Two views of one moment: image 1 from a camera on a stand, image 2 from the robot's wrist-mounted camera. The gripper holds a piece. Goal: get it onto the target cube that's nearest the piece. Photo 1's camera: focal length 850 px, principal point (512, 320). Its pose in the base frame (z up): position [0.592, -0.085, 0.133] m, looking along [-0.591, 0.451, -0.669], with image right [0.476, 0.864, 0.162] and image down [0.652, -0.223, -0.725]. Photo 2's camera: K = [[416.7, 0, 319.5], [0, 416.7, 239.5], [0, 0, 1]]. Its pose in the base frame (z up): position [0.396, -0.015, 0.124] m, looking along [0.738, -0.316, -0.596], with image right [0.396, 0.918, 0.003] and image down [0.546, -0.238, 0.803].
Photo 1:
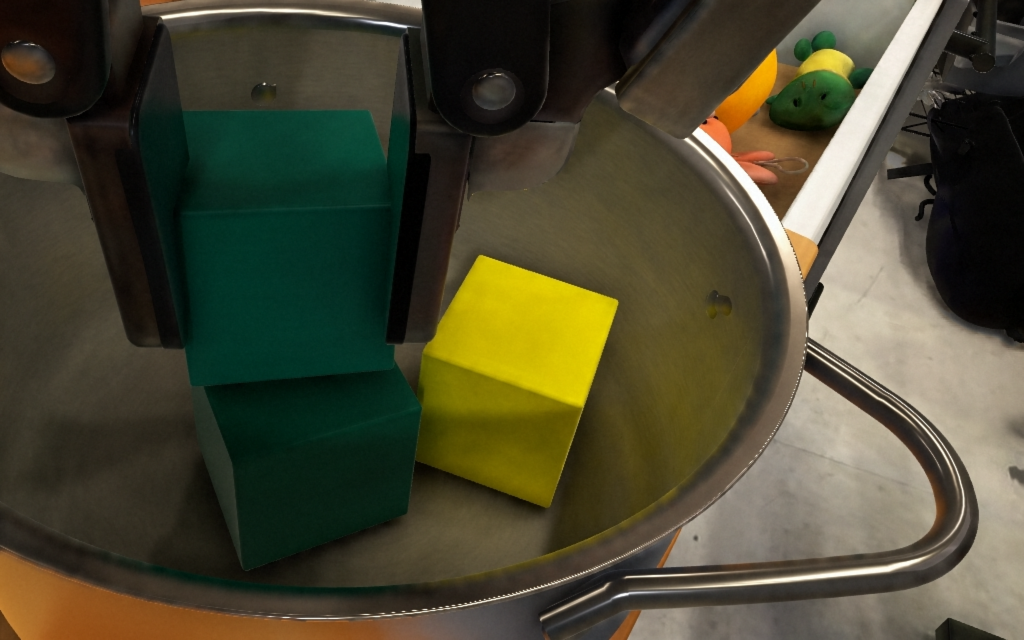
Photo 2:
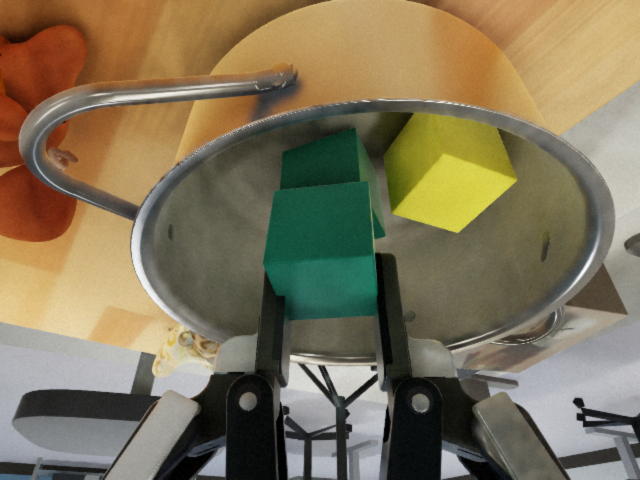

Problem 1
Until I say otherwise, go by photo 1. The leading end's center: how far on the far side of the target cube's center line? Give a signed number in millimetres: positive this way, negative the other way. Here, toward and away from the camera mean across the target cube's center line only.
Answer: +7.4

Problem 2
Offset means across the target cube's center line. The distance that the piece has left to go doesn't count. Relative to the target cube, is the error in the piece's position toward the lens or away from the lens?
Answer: Away from the lens

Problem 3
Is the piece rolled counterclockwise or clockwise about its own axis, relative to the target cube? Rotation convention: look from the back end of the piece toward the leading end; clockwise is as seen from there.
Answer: clockwise

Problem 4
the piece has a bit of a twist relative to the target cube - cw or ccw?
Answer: cw

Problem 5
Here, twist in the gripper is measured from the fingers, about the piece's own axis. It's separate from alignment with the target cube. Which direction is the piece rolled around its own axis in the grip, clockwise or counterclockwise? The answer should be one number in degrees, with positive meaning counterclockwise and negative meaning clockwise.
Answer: +7

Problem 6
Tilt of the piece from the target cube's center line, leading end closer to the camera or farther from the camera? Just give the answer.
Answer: closer

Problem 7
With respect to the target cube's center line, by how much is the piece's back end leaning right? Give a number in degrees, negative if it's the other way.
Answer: -1

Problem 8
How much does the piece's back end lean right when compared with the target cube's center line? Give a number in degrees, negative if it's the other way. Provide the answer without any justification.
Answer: -1
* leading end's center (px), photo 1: (288, 319)
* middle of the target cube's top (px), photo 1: (300, 366)
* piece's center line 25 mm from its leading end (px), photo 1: (281, 181)
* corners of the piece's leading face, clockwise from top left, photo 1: (192, 271), (367, 262), (394, 371), (190, 389)
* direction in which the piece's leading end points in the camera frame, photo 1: [-0.12, 0.79, 0.61]
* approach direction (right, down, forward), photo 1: [-0.16, 0.73, 0.67]
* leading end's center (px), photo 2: (327, 218)
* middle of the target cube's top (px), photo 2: (334, 224)
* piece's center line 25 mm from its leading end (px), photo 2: (325, 279)
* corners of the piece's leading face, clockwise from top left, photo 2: (273, 189), (368, 179), (374, 243), (293, 250)
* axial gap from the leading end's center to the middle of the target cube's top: 3.3 mm
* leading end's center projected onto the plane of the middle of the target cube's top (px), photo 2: (327, 210)
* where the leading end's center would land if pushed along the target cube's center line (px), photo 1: (289, 333)
